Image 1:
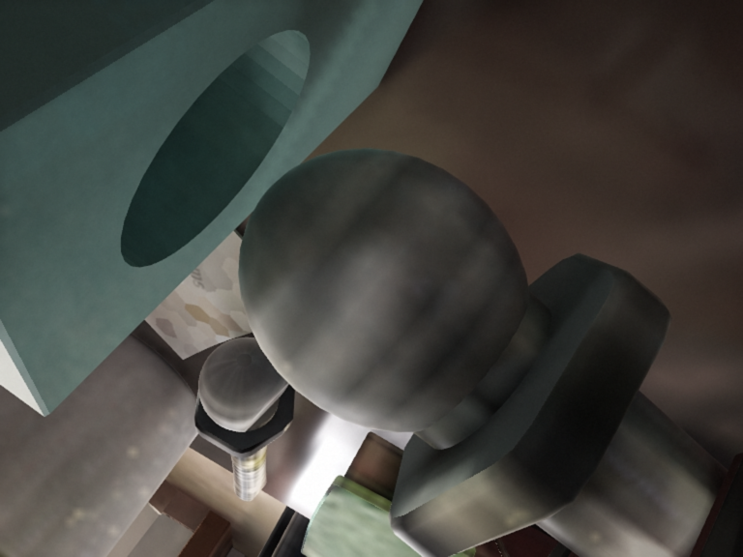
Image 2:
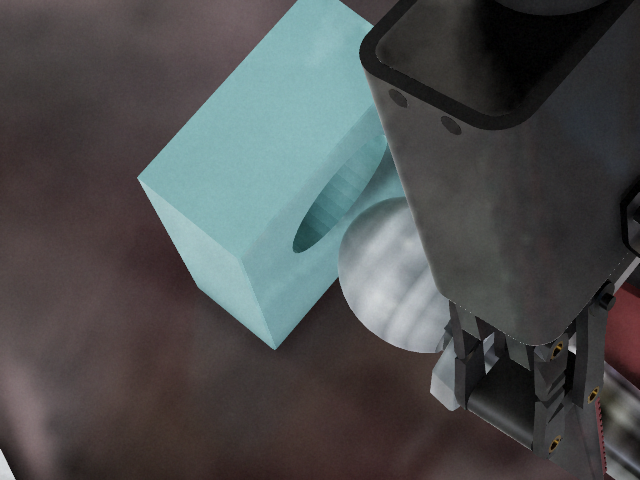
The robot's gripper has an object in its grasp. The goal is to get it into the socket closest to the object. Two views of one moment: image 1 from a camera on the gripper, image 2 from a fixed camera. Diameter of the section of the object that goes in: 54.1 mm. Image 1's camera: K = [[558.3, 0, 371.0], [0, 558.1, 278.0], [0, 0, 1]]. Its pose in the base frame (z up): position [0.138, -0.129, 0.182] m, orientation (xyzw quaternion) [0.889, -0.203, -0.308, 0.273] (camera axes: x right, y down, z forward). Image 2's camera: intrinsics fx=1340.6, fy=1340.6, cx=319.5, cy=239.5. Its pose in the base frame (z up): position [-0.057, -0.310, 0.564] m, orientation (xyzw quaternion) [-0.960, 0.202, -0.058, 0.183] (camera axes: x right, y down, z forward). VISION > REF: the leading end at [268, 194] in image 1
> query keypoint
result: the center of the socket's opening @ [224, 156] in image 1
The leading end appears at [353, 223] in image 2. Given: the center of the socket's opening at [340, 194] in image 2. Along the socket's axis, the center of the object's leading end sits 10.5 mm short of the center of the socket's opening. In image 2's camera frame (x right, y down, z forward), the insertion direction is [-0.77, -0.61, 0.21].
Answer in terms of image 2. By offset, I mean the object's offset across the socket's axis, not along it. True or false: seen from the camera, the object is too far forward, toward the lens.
False

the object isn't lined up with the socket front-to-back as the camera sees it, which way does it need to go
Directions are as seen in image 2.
forward, toward the camera

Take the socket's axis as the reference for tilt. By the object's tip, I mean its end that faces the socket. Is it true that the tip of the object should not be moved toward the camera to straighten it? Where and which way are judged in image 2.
No

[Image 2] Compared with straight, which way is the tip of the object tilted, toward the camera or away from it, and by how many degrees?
Away from the camera, 2°

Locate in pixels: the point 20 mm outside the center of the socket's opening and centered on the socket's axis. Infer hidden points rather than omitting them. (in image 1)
[305, 218]

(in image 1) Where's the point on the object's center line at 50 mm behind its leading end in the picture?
[453, 347]

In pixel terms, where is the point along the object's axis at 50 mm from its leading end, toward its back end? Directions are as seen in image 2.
[458, 306]

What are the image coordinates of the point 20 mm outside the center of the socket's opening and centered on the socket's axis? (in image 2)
[382, 227]

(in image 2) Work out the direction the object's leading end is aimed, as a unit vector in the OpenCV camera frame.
[-0.76, -0.61, 0.25]

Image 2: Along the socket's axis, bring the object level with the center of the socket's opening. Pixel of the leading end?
[332, 206]

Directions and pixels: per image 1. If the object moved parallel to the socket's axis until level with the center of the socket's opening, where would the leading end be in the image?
[228, 163]

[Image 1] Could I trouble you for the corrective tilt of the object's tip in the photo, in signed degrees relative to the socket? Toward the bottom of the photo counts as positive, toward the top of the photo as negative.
+2°

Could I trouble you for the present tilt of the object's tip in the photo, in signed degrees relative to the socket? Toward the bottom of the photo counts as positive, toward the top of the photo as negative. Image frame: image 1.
-2°
